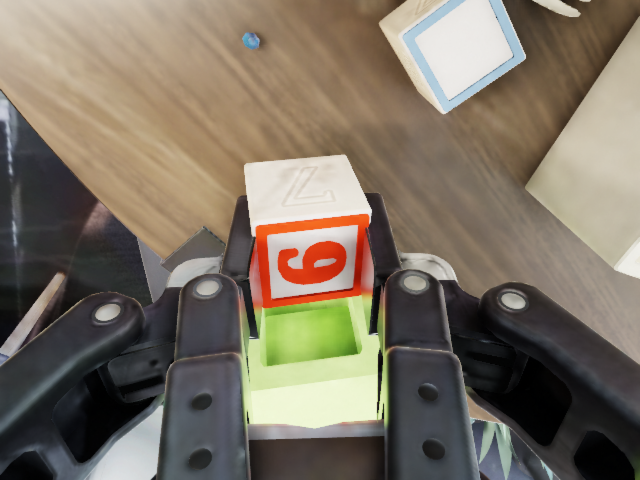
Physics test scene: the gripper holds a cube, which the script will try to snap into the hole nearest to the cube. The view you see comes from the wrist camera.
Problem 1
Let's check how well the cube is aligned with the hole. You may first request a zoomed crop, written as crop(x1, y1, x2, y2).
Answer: crop(190, 150, 520, 480)
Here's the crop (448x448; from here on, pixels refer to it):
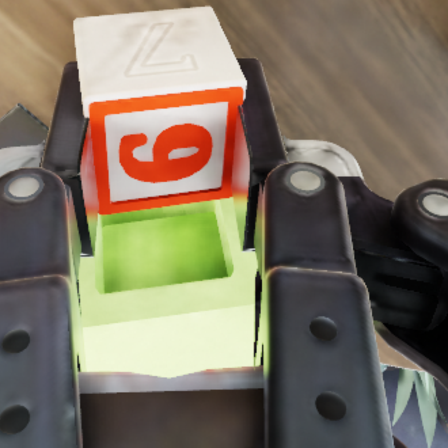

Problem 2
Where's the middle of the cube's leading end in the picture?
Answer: [155, 161]

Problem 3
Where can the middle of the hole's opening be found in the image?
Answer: [159, 229]

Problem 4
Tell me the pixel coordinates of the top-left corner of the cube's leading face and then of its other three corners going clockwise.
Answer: [83, 127], [206, 113], [237, 200], [94, 219]

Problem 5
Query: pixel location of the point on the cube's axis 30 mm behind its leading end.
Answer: [153, 48]

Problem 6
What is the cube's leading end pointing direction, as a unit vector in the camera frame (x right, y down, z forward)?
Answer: [0.00, 0.78, 0.63]

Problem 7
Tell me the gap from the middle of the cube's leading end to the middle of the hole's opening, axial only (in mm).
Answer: 18.7 mm

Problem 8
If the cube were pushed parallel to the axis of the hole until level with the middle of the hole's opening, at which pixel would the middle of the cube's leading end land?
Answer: [162, 213]

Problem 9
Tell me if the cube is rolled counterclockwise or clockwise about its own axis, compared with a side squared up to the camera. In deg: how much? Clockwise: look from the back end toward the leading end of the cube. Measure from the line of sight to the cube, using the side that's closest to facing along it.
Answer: counterclockwise, 8 degrees

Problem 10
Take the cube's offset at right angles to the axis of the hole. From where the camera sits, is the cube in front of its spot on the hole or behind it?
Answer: behind

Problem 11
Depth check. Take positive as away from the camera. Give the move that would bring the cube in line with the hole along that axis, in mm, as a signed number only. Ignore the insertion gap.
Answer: -4.8

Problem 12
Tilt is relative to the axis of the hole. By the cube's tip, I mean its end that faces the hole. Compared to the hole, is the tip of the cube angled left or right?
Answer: Left.

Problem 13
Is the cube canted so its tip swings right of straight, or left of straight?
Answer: Left

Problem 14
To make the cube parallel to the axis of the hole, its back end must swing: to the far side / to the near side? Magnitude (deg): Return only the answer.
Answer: near side, 4 degrees

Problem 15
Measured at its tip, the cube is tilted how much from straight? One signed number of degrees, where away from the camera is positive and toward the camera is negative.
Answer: -4°

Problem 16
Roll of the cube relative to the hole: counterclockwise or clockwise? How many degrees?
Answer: counterclockwise, 4 degrees

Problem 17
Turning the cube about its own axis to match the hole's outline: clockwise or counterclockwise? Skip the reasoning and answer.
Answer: clockwise

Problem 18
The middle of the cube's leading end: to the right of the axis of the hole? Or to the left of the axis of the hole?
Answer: right

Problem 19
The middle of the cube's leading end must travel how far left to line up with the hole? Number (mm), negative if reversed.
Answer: 1.1
